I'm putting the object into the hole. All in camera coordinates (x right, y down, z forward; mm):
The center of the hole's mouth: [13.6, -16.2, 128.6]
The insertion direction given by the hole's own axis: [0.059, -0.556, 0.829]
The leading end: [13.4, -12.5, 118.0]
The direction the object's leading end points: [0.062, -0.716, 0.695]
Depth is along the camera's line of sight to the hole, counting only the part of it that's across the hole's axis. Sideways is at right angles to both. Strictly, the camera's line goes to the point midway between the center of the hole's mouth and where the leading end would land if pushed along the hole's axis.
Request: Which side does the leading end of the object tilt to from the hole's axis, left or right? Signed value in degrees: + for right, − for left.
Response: 1.7

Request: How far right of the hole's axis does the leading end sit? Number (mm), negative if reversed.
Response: 1

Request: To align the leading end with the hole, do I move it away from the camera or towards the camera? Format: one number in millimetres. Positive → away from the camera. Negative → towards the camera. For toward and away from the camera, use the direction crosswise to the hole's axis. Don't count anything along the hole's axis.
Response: 3

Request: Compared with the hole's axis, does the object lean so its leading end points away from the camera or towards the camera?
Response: Towards
